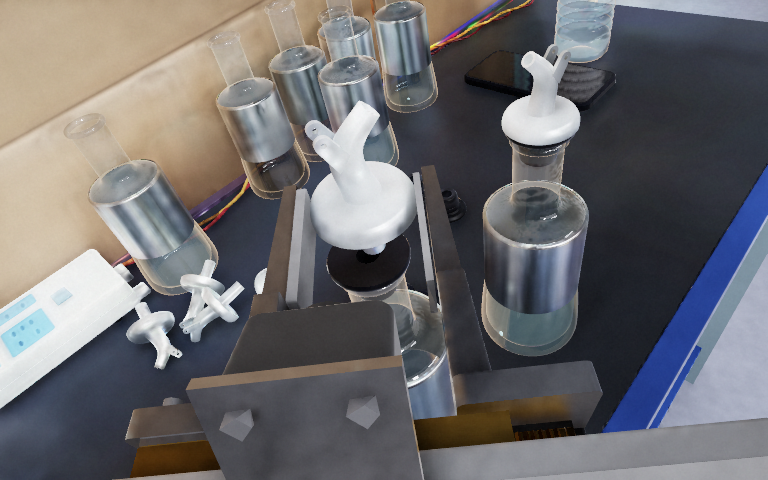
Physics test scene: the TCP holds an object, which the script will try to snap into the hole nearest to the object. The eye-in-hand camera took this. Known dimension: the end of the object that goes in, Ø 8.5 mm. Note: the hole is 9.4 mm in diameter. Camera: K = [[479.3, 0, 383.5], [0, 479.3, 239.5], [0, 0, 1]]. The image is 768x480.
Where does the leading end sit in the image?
(374, 246)
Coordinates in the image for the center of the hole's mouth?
(367, 254)
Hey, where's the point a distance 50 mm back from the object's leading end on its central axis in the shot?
(344, 129)
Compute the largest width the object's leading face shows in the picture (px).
24 px
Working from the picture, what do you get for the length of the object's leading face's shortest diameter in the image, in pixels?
18 px
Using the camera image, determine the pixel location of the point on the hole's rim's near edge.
(370, 263)
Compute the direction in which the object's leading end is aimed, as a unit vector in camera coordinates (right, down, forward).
[0.15, 0.65, 0.74]
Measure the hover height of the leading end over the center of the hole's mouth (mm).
13 mm
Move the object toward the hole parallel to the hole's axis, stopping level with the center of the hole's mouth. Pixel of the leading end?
(380, 270)
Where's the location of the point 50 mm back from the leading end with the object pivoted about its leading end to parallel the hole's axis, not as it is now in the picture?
(340, 124)
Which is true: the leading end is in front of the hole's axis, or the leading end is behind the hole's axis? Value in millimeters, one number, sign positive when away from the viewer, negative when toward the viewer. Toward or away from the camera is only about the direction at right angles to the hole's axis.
-10
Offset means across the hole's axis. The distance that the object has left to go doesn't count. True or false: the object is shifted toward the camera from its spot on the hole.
True
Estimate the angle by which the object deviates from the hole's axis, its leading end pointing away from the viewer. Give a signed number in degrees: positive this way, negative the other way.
3.9
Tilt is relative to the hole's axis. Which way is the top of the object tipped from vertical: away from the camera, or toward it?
toward
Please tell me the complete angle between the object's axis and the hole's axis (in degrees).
3.9 degrees
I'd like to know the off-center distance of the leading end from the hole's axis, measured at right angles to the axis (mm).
10 mm
